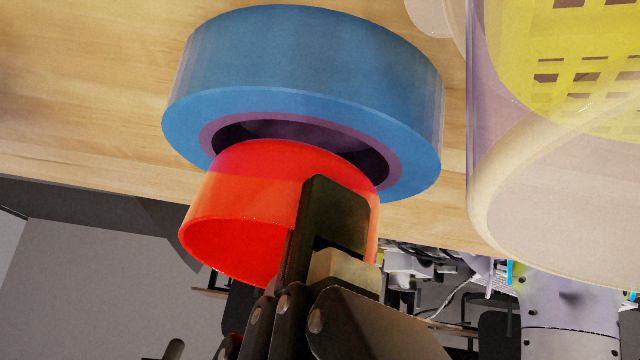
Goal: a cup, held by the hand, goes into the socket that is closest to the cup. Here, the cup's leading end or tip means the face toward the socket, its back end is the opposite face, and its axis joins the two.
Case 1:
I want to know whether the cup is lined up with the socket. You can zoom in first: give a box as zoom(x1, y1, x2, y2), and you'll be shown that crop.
zoom(160, 20, 450, 310)
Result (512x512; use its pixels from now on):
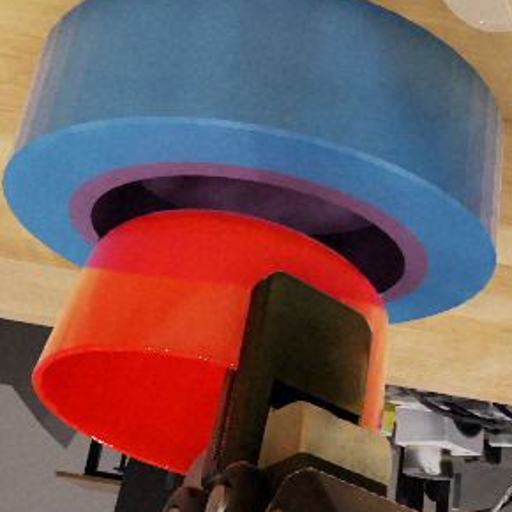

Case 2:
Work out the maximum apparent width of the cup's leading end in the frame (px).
281 px

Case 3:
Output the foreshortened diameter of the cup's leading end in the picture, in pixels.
137 px

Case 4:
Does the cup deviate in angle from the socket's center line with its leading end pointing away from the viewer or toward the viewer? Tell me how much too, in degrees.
Away, 10 degrees

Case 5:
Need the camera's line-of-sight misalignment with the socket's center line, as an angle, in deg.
68 degrees

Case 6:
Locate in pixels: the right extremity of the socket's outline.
x=400, y=279

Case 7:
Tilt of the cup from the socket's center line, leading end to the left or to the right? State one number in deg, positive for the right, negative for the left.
4

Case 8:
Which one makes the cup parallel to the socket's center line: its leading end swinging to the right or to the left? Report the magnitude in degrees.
Left, 4 degrees

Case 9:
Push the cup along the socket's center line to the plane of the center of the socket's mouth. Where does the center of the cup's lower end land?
x=248, y=256

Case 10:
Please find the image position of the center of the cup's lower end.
x=242, y=289

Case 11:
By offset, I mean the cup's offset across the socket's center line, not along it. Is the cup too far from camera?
Yes

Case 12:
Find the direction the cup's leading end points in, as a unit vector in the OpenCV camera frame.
[0.20, -0.84, 0.50]

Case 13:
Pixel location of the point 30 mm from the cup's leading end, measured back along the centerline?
x=209, y=409

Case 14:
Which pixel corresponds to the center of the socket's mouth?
x=247, y=251

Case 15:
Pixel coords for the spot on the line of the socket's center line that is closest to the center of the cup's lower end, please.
x=241, y=284
